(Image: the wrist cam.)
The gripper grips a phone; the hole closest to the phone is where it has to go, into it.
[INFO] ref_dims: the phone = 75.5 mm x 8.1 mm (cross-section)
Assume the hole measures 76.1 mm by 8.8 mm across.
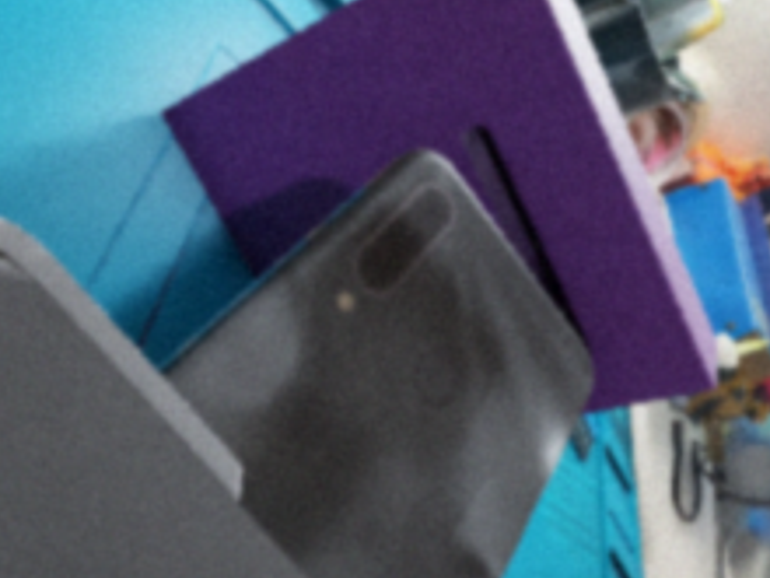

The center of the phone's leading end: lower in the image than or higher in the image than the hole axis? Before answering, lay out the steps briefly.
Leading end at (511, 260), hole at (528, 249)
Gap along the axis ≈ 23.6 mm
Pushed straight in, it lands at (535, 224)
Its miss has a component of 25.6 px toward the top of the picture
Scale that way ≈ 3.24 px/mm
Offset = 25.6 / 3.24 = 7.9 mm
Final answer: Higher
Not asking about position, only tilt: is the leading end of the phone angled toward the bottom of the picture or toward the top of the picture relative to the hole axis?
Up
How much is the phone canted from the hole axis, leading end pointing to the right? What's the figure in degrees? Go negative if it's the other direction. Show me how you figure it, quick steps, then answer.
Leading end at (511, 260)
50 mm back along its center line: (403, 408)
If it were straight, that would be at (436, 373)
The difference has a component of 39.4 px to the left
At about 4.93 px/mm, that's 39.4 / 4.93 = 8.0 mm
Its rear end leans asin(8.0 / 50) = 9° that way, so its leading end points to the right
Final answer: 9
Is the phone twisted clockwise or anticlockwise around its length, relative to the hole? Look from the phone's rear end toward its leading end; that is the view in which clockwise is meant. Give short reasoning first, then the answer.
Across its leading end, its midline runs from (432, 153) to (584, 358)
Matched to the hole, that would run from (446, 147) to (570, 360)
So it's rolled about 8° anticlockwise
Final answer: Anticlockwise
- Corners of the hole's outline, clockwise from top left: (458, 133), (485, 121), (595, 358), (568, 365)
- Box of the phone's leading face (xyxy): [425, 152, 590, 358]
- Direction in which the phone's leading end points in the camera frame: [0.47, -0.54, 0.70]
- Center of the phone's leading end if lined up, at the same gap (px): (504, 287)
